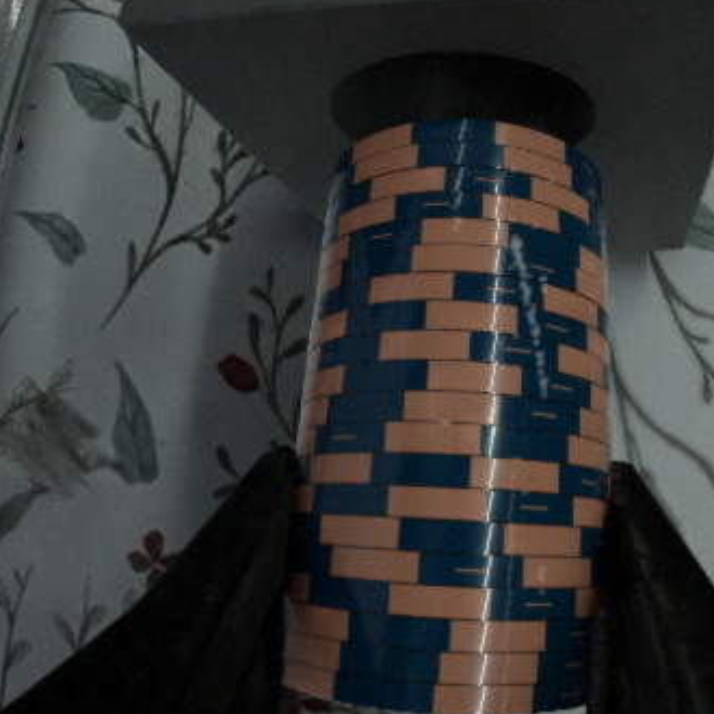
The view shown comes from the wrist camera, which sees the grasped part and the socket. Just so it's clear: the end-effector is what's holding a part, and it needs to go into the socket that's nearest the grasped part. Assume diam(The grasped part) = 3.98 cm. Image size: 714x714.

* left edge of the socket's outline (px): [329, 113]
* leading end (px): [467, 193]
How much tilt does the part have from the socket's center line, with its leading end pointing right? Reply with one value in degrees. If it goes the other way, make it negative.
0
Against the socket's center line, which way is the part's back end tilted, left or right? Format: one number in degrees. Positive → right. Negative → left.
0
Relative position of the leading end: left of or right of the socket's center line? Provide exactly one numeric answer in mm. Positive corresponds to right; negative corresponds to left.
+1
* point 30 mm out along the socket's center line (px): [453, 312]
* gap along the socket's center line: 12 mm
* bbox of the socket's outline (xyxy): [329, 51, 596, 167]
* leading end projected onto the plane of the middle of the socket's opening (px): [470, 116]
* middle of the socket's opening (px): [462, 118]
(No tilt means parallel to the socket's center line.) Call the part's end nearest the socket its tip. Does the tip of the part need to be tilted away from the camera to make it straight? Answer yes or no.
no
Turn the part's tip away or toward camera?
toward
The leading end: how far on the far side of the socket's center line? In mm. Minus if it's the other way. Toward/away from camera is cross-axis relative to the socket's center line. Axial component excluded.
-1
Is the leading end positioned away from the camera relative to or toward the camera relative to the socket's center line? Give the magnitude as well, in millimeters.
toward, 1 mm
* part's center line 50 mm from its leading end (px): [449, 547]
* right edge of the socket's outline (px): [594, 124]
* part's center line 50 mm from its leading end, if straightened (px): [451, 545]
